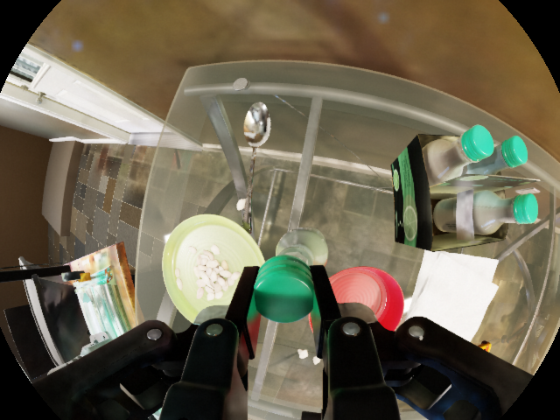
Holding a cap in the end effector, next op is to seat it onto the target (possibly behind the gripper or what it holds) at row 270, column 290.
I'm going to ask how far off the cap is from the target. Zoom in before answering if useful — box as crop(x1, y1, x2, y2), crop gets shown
crop(230, 230, 340, 340)
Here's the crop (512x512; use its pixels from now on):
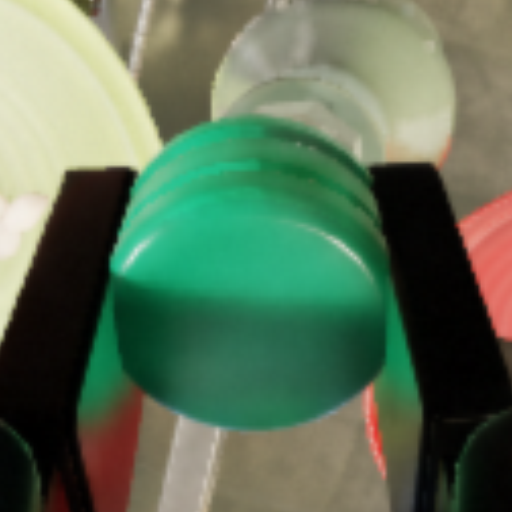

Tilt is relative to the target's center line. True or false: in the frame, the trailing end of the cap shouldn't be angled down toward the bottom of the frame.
True

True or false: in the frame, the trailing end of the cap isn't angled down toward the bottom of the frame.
False

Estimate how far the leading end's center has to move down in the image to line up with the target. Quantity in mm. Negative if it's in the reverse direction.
3

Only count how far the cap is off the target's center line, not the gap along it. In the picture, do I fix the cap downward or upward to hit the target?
Fix it downward in the picture.

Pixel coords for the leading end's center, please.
(255, 231)

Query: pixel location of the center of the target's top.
(282, 187)

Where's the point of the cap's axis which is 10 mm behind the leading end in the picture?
(252, 286)

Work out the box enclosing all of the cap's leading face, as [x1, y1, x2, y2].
[124, 112, 386, 336]

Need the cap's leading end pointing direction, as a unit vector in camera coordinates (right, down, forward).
[0.04, -0.18, 0.98]

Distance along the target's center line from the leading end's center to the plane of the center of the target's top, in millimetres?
33 mm

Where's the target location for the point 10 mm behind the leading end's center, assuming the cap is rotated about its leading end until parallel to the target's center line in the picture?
(235, 261)

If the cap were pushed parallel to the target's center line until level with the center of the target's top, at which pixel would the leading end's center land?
(299, 165)
